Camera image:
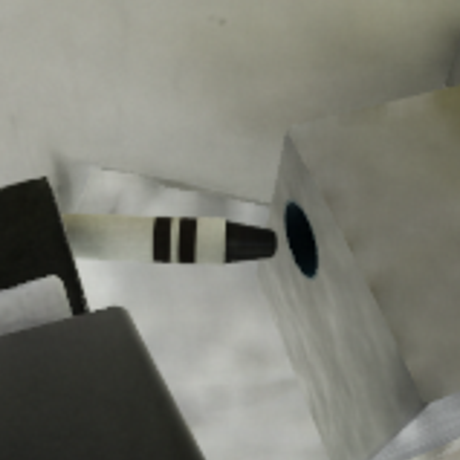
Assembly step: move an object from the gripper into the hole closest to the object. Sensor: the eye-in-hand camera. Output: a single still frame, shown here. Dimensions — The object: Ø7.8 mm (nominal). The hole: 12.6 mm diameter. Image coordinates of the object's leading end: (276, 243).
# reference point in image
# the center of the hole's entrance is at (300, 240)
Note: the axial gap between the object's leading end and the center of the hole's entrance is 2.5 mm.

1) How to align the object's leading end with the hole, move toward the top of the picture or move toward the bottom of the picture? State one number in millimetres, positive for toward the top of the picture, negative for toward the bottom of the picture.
-1
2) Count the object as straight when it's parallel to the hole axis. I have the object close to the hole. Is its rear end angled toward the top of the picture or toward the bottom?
Top
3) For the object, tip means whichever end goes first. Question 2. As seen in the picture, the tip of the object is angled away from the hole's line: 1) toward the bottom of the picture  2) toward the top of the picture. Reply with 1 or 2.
1
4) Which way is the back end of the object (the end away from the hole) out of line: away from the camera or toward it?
Away from the camera
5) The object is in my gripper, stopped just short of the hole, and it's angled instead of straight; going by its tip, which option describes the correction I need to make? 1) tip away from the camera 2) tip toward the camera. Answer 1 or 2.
1
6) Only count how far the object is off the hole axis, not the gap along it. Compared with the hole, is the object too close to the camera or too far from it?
Too far
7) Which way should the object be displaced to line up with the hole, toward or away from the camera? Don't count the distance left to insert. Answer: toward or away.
toward
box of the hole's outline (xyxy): [284, 202, 317, 277]
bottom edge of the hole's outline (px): (311, 277)
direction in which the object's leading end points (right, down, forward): [0.98, 0.03, -0.19]
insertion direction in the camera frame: [0.96, -0.25, 0.07]
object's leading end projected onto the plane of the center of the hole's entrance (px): (289, 239)
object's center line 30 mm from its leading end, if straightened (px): (103, 292)
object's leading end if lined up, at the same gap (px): (286, 244)
